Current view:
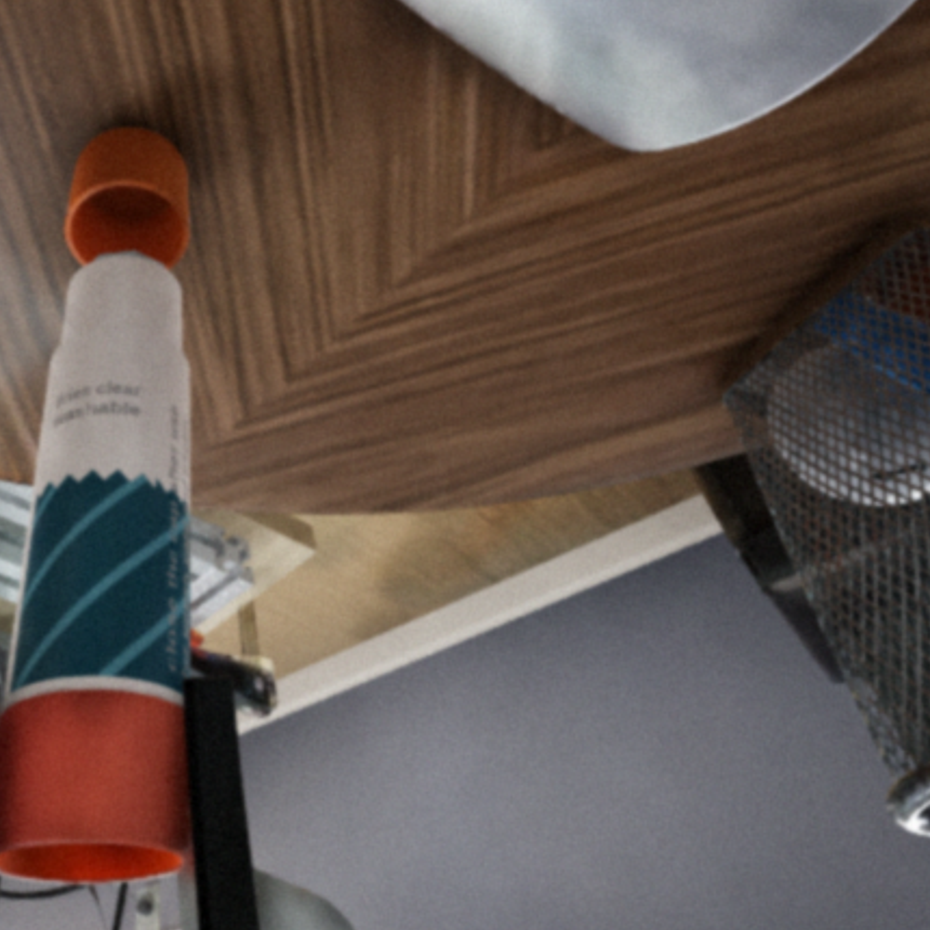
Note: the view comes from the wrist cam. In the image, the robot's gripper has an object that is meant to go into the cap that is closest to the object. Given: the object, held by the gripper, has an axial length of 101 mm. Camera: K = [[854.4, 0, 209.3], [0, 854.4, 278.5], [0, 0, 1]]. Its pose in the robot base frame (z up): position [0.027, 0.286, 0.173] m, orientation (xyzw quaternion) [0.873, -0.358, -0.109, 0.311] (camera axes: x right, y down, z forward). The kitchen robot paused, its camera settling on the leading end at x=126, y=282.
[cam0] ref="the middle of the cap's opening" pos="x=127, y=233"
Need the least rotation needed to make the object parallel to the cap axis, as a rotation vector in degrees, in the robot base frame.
[-5, 6, 0]

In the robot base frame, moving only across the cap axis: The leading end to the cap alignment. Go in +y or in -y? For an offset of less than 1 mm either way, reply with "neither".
+y

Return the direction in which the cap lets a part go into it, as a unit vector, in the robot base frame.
[0.00, 0.00, -1.00]

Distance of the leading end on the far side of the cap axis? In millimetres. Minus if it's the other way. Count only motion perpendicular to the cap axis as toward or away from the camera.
7

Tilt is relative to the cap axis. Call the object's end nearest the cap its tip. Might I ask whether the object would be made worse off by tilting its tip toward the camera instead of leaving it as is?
Yes

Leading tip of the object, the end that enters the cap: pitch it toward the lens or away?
Away
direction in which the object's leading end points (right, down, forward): [-0.02, -0.72, 0.69]

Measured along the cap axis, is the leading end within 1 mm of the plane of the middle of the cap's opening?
no
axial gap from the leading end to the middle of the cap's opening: 8 mm
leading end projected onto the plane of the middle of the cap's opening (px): x=127, y=259
